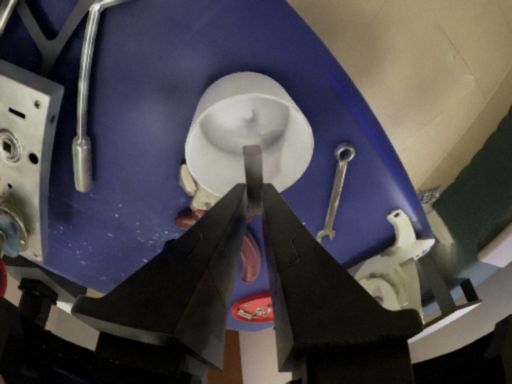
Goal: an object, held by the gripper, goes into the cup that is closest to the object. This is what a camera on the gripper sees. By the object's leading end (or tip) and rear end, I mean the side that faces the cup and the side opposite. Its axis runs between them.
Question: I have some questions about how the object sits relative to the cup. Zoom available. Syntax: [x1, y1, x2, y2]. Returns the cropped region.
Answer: [120, 0, 380, 260]
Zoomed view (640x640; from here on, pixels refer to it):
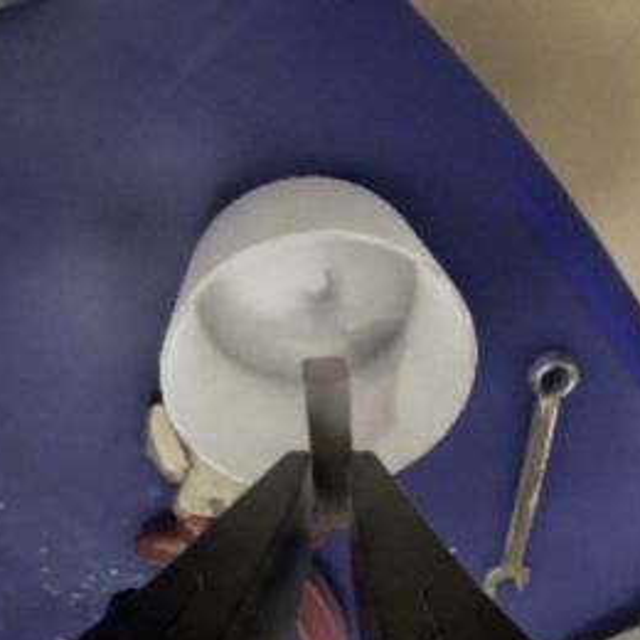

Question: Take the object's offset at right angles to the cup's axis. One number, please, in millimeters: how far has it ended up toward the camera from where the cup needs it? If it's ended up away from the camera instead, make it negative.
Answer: +5.4 mm

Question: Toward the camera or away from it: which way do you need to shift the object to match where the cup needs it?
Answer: Away
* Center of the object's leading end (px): (327, 436)
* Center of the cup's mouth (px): (321, 382)
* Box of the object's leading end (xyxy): [300, 353, 350, 505]
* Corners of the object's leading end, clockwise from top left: (300, 358), (344, 353), (350, 501), (314, 505)
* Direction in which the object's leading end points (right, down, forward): [-0.11, -0.67, 0.73]
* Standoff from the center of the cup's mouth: 24.1 mm
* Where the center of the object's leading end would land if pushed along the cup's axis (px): (317, 360)
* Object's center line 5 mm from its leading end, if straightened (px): (330, 456)
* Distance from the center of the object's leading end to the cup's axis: 5.4 mm
